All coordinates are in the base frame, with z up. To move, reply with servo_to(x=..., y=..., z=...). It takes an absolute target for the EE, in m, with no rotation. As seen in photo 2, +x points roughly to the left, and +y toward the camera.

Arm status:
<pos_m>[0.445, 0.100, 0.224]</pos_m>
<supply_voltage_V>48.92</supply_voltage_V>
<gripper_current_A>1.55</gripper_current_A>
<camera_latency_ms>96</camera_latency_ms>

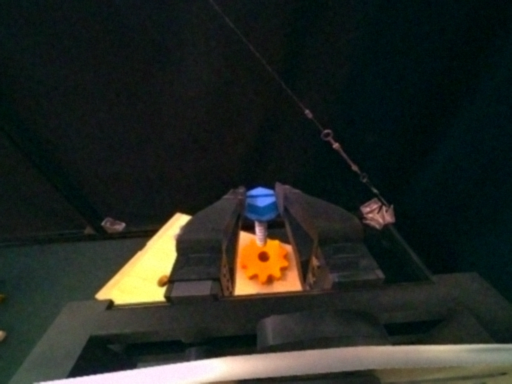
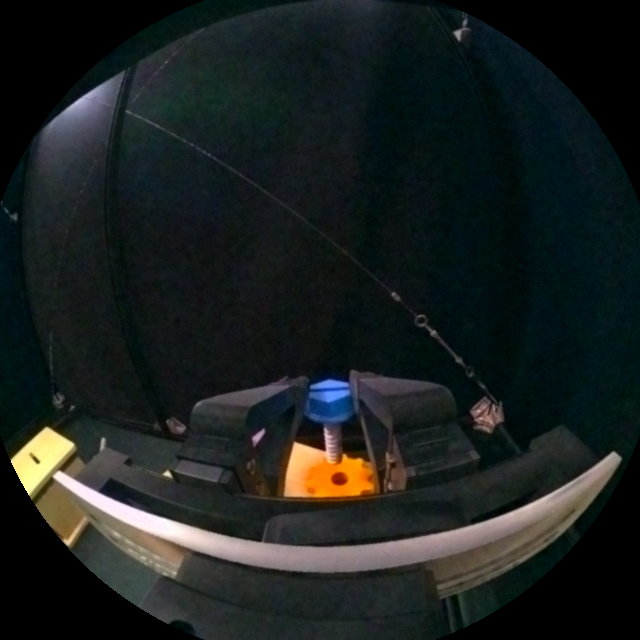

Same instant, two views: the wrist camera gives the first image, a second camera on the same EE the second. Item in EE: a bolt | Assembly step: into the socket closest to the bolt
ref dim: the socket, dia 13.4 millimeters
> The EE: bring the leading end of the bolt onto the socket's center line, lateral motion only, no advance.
servo_to(x=0.443, y=0.100, z=0.224)

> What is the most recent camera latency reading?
96 ms
